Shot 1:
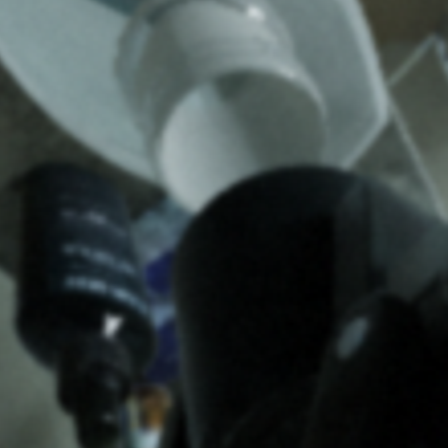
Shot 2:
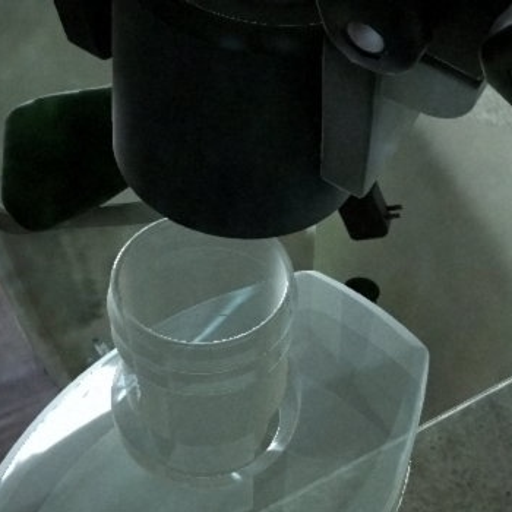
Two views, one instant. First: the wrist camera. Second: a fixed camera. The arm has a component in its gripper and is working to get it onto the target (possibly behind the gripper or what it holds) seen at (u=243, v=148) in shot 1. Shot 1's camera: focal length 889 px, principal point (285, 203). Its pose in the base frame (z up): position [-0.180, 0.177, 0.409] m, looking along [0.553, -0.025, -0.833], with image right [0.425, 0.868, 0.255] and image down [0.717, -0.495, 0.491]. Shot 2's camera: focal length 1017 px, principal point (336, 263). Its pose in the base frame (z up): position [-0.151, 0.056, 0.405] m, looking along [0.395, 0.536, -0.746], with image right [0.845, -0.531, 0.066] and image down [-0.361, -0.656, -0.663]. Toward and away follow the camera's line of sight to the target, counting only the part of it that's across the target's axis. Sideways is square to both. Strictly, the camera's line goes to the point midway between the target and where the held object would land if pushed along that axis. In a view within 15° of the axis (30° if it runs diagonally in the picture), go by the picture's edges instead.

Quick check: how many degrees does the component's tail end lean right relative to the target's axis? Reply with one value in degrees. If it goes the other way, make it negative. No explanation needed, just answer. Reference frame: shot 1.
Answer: -6
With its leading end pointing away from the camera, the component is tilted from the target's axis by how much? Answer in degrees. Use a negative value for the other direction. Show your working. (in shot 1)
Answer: Leading end at (293, 267)
20 mm back along its center line: (316, 351)
If it were straight, that would be at (328, 341)
The difference has a component of 4.9 px farther from the camera
At about 4.98 px/mm, that's 4.9 / 4.98 = 1.0 mm
Its tail end leans asin(1.0 / 20) = 3° that way, so its leading end points closer to the camera
Final answer: -3
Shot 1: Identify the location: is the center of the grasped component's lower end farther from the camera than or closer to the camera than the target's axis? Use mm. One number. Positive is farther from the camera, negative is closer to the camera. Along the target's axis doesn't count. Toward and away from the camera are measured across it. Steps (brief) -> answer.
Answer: Shot 1: leading end at (293, 267), target at (243, 148)
Shot 2: leading end at (239, 144), target at (202, 274)
Let g be the gap along the axis, d the offset away from shot 1's camera, and s the offset to the right in shot 1
s ≈ -1.3 mm
In shot 1 it looks 21.5 mm out along the axis: 0.49 g + 0.87 d + 0.01 s = 21.5
In shot 2 it looks 7.1 mm across the axis (right is positive): 0.94 d - 0.35 s = 7.1
Solving: g = 31.4 mm, d = 7.1 mm
Final answer: 7.1
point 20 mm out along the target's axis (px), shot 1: (268, 199)
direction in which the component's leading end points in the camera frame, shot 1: [-0.17, -0.57, 0.80]
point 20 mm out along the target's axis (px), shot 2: (199, 199)
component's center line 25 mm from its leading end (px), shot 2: (254, 28)
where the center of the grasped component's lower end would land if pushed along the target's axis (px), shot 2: (240, 267)
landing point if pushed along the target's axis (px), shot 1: (251, 180)
